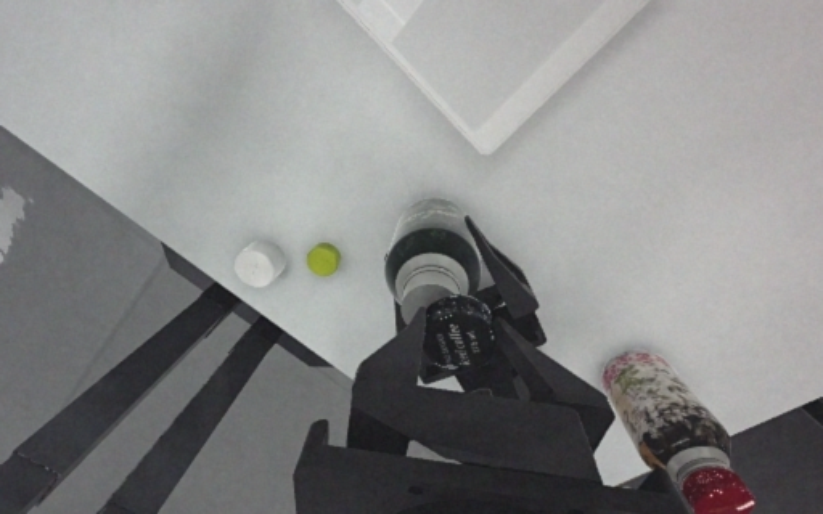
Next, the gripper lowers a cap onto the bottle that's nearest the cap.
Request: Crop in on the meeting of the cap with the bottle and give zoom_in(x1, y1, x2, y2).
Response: zoom_in(360, 220, 550, 410)
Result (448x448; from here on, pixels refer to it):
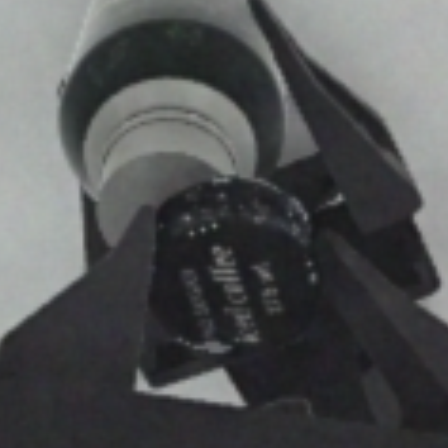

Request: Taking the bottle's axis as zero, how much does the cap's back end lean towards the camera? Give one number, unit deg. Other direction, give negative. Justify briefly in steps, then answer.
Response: If it were straight, the cap would be seen about 35° from end-on
It's seen about 37° from end-on
Its back end leans 37 - 35 = 2° away from the camera, so its leading end points towards the camera
Final answer: -2

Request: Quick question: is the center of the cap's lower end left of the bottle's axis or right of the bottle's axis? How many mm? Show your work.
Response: Leading end at (228,241), bottle at (167,214)
Gap along the axis ≈ 4.3 mm
Pushed straight on, it lands at (227,231)
Its miss has a component of 60.0 px right
Scale that way ≈ 4.24 px/mm
Offset = 60.0 / 4.24 = 14.2 mm
Final answer: 14.2 mm right

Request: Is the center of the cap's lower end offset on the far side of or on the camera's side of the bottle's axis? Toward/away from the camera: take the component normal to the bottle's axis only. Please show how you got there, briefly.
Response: Leading end at (228,241), bottle at (167,214)
Gap along the axis ≈ 4.3 mm
Pushed straight on, it lands at (227,231)
Its miss has a component of 16.6 px away from the camera
Scale that way ≈ 3.57 px/mm
Offset = 16.6 / 3.57 = 4.6 mm
Final answer: far side

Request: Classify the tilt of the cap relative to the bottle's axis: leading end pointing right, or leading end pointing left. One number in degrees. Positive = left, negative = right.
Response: 1

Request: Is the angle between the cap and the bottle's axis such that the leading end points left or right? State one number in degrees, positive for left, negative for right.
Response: 1

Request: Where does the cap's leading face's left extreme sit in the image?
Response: (146,242)

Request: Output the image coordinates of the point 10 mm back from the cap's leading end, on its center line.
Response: (230,269)

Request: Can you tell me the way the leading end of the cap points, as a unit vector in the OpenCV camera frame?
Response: [0.06, -0.45, 0.89]
